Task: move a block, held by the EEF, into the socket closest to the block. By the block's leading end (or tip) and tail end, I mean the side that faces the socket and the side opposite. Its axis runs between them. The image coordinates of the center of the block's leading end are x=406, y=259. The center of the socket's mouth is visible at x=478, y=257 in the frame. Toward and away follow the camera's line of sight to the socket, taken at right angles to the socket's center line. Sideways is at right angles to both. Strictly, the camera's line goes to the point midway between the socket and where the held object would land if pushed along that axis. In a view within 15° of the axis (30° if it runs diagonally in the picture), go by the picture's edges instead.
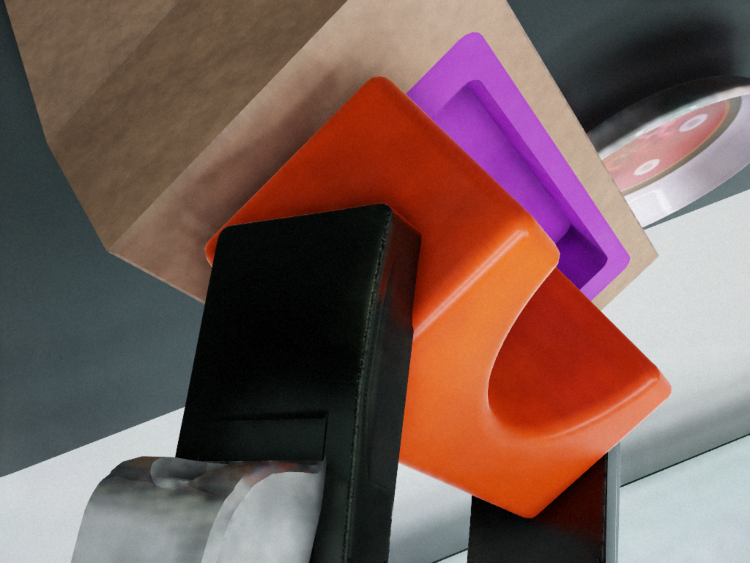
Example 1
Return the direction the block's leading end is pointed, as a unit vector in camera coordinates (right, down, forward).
[-0.50, -0.63, 0.60]

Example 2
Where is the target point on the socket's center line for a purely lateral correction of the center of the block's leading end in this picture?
x=507, y=287

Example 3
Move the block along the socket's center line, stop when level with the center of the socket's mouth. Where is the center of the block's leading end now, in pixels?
x=377, y=226

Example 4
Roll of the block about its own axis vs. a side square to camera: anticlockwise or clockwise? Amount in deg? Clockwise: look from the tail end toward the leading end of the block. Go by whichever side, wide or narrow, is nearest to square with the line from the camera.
6° anticlockwise

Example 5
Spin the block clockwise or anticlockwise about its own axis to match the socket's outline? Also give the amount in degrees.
0°

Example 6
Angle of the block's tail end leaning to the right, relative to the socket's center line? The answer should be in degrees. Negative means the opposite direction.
-1

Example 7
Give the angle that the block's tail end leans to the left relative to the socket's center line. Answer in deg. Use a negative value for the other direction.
+1

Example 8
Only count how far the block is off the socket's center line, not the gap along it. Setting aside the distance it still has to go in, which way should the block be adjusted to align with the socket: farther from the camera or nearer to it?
Farther

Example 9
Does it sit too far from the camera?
No.
